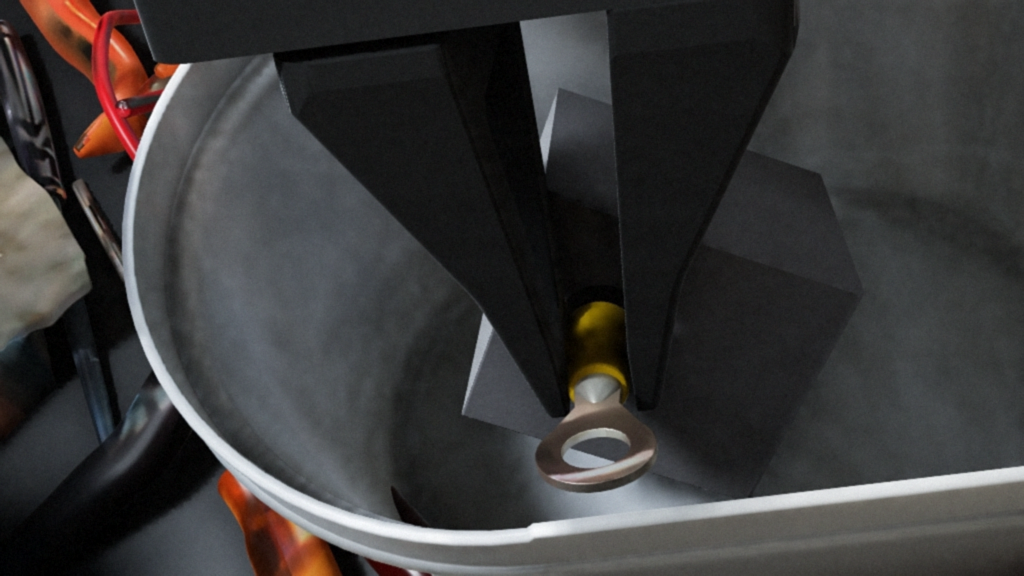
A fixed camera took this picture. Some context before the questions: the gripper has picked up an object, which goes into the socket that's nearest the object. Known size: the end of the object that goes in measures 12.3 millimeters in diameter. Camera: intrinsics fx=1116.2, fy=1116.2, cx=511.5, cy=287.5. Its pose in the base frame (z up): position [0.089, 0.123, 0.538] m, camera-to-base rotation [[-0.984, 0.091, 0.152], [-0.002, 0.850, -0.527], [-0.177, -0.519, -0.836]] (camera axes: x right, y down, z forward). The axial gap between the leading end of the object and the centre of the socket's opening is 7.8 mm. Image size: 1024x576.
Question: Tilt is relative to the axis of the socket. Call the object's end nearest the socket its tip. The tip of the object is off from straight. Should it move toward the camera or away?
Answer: toward
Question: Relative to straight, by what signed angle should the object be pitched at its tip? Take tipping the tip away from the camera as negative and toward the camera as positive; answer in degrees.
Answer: +5°
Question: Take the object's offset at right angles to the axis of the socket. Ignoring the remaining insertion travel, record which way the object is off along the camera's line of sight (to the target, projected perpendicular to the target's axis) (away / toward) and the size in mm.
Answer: Toward, 2.6 mm
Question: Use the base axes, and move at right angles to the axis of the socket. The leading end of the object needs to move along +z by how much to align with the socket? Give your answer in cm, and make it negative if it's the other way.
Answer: -0.22
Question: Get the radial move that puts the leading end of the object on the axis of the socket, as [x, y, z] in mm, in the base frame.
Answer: [0.2, 1.2, -2.2]
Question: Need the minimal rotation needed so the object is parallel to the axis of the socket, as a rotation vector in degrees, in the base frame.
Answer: [-5, 0, -1]
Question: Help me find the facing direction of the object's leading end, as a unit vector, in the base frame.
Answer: [0.01, -0.84, -0.55]
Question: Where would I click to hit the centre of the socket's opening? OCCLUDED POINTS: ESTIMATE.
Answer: [601, 322]
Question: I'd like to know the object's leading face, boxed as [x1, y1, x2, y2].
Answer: [564, 300, 636, 365]
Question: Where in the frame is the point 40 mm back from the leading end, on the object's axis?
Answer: [595, 467]
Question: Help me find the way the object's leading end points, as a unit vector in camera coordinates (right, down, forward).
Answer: [0.09, -0.42, 0.90]
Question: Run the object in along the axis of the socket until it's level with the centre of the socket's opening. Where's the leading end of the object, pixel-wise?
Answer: [601, 309]
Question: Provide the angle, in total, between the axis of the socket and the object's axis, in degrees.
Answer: 5°
